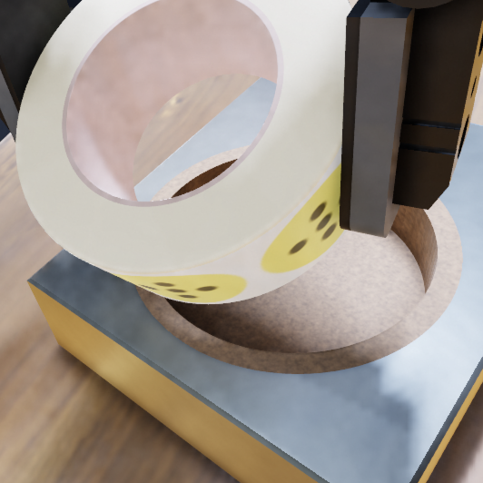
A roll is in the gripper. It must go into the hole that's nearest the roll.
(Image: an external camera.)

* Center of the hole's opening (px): (283, 235)
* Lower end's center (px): (215, 157)
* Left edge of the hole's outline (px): (148, 243)
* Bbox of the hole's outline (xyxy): [149, 151, 436, 352]
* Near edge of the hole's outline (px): (295, 353)
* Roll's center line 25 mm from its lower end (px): (167, 100)
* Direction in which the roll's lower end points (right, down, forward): [0.47, 0.28, 0.84]
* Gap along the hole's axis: 30 mm
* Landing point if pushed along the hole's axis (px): (225, 252)
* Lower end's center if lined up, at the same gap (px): (282, 137)
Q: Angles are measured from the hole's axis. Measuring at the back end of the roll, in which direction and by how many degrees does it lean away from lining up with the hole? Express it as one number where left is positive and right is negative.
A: +14°
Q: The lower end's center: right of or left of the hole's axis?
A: Left
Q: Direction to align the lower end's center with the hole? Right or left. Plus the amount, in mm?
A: Right, 14 mm
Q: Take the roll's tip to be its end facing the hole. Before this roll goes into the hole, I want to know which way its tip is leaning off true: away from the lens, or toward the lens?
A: Away from the lens
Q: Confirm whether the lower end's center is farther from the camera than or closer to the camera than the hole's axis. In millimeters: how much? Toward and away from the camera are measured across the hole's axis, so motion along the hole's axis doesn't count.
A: Closer, 5 mm
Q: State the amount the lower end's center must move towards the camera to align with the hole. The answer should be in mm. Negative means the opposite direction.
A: -5
